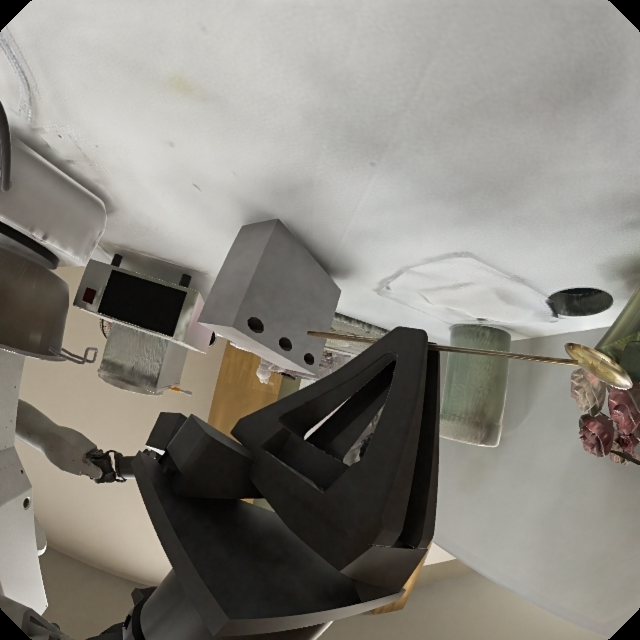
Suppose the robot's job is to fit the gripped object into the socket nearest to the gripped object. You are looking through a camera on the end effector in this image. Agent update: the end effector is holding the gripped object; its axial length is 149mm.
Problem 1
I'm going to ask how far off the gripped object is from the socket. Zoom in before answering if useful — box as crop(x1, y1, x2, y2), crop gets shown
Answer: crop(280, 280, 390, 390)
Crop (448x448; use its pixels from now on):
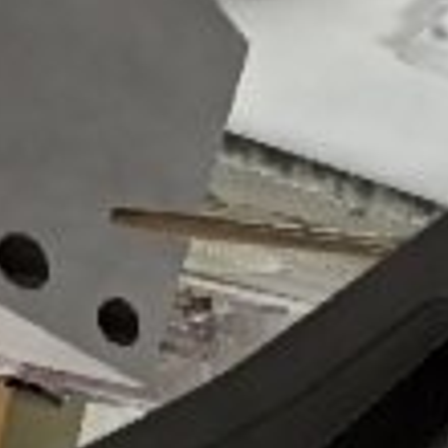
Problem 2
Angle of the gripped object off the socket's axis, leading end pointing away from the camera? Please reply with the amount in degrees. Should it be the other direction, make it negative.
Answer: 12
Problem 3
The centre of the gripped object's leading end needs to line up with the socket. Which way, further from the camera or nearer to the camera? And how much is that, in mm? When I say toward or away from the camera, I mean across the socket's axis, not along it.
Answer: further, 2.2 mm
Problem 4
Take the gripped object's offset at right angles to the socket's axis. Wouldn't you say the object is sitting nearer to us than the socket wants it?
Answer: Yes
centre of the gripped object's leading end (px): (115, 217)
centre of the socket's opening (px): (23, 261)
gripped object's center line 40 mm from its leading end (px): (359, 246)
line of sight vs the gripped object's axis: 43°
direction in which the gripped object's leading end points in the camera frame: [-0.70, -0.05, 0.71]
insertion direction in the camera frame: [-0.83, -0.07, 0.55]
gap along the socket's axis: 16.4 mm
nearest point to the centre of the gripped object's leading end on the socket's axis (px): (116, 276)
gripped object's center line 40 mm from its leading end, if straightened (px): (394, 250)
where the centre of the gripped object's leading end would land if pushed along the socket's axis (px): (21, 205)
